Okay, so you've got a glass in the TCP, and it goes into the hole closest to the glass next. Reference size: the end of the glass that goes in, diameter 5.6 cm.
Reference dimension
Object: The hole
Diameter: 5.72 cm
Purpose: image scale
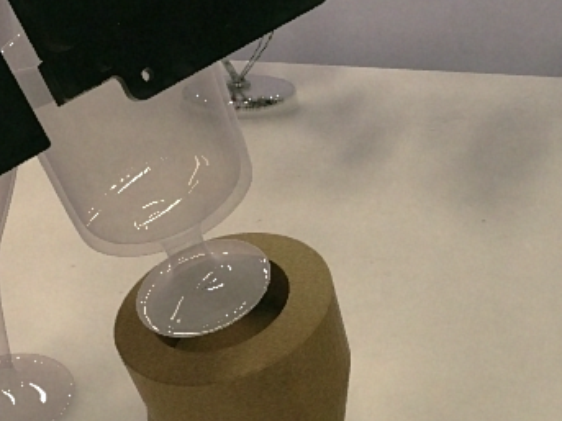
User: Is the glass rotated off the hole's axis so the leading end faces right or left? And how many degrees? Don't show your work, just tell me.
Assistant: Right, 1.3°

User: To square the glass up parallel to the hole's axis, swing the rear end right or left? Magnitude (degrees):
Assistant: Right, 1.3°

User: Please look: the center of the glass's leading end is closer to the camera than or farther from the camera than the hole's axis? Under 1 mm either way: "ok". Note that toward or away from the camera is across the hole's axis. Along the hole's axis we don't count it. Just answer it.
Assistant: Farther

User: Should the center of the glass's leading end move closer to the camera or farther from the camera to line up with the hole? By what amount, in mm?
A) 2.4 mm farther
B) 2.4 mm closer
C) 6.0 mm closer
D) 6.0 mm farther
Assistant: C

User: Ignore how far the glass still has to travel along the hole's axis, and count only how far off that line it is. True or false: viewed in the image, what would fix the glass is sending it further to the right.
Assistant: True

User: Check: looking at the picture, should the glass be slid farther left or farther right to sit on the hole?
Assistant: Farther right
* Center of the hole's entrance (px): [217, 299]
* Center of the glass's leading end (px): [203, 289]
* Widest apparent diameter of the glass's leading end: 138 px
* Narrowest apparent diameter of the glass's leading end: 83 px
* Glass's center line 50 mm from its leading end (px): [160, 187]
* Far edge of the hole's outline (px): [202, 261]
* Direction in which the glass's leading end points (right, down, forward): [0.36, 0.77, 0.53]
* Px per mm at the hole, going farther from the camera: 1.6
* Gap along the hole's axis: 2.6 mm
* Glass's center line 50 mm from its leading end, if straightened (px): [163, 186]
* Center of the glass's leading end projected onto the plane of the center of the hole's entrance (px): [205, 294]
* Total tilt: 1.4°
